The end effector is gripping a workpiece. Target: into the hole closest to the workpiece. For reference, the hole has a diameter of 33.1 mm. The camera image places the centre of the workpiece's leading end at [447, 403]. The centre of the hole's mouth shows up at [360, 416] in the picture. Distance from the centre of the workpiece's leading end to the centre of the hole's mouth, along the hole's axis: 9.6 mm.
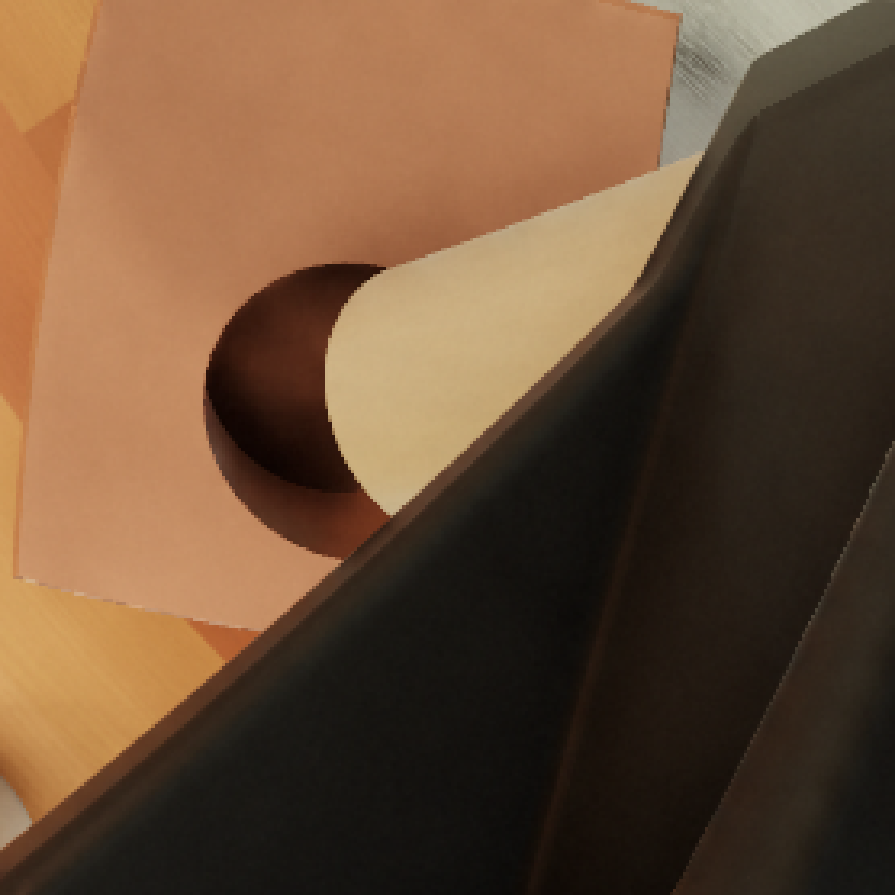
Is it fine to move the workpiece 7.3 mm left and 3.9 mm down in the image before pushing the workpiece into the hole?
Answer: No. Swing the workpiece's back end 26.3 degrees left and 19.4 degrees down in the image, pivoting on its leading end. Then make that move, and push it straight in.
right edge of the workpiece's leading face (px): [555, 416]
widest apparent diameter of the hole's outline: 317 px
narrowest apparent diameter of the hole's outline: 291 px
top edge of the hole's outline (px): [363, 263]
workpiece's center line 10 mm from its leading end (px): [512, 389]
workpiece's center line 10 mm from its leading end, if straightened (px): [469, 425]
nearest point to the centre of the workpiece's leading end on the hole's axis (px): [373, 437]
